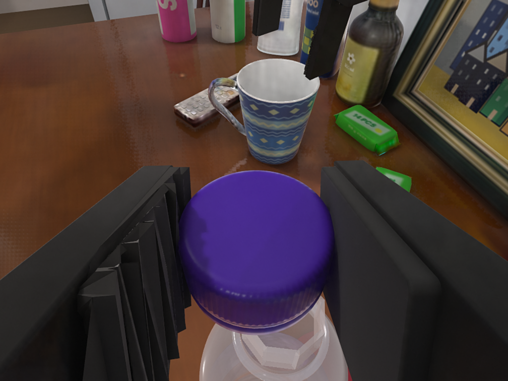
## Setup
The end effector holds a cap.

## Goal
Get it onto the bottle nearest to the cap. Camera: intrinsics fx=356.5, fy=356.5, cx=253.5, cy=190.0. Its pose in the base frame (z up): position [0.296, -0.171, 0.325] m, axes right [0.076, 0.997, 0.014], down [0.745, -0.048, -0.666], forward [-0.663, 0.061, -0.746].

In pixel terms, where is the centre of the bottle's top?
(284,310)
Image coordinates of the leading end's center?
(256,267)
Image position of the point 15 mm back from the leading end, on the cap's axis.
(256,227)
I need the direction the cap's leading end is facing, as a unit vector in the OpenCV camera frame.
[0.00, 0.67, 0.75]
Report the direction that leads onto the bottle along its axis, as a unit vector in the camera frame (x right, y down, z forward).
[-0.01, 0.67, 0.75]
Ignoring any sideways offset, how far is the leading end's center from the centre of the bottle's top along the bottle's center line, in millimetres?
28.1 mm
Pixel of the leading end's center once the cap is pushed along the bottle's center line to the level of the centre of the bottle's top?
(254,318)
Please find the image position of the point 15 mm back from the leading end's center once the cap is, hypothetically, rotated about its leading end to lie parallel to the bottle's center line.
(257,227)
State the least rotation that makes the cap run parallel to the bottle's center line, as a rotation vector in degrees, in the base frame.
[-1, 0, 0]
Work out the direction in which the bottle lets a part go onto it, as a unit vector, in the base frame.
[0.00, 0.00, -1.00]
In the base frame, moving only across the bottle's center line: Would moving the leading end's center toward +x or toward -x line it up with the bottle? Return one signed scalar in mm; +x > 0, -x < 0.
-1.6
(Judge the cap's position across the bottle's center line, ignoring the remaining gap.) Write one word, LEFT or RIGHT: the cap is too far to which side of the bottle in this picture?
LEFT
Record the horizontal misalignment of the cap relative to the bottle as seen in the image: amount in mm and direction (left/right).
8.1 mm left
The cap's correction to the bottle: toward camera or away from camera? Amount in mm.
Away from camera, 3.4 mm.
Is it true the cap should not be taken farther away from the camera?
No
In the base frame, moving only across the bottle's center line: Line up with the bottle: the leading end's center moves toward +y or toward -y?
+y
